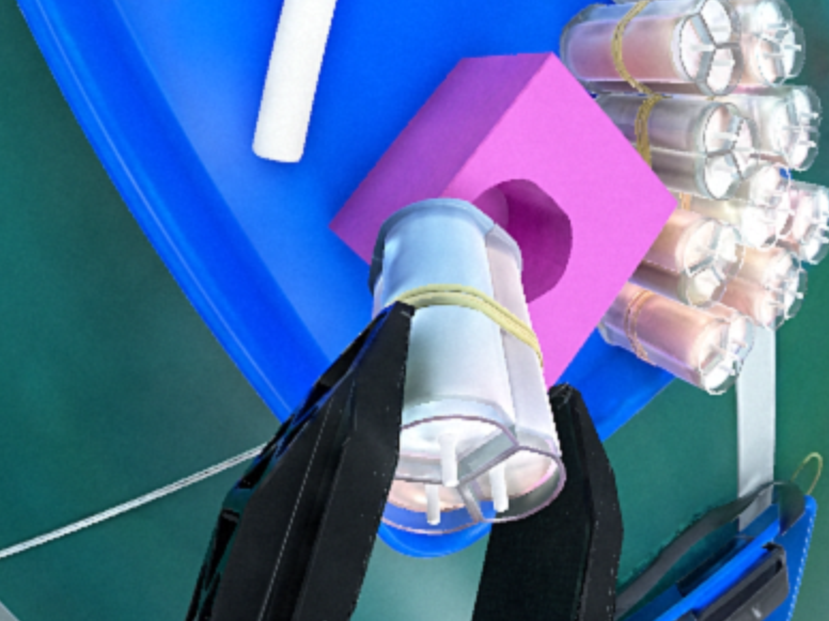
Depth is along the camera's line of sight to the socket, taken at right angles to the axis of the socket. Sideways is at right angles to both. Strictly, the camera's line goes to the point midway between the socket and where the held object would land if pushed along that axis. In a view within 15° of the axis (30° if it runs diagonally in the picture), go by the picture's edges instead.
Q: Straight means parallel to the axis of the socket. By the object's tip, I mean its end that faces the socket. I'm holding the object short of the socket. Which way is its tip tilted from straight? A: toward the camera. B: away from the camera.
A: B
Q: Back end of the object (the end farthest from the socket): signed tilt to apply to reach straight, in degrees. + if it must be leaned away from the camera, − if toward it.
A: 9°
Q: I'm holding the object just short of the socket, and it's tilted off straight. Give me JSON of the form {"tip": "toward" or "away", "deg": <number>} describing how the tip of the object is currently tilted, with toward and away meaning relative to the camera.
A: {"tip": "away", "deg": 9}
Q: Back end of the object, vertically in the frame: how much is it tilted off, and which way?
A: 26°, down
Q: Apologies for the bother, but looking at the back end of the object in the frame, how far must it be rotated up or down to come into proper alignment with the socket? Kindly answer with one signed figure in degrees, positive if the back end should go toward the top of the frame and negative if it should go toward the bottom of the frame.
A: +26°
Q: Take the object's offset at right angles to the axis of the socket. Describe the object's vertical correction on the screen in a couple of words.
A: Move it up
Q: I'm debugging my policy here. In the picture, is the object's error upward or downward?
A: Downward
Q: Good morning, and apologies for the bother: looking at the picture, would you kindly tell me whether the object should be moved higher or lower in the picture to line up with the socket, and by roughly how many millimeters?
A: Higher, by 13.3 mm
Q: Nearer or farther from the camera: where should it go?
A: farther
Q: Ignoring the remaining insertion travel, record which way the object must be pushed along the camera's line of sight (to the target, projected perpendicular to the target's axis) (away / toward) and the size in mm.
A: Away, 22.4 mm
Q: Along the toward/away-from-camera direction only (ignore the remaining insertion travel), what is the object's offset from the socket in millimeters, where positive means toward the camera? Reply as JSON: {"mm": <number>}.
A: {"mm": 22.4}
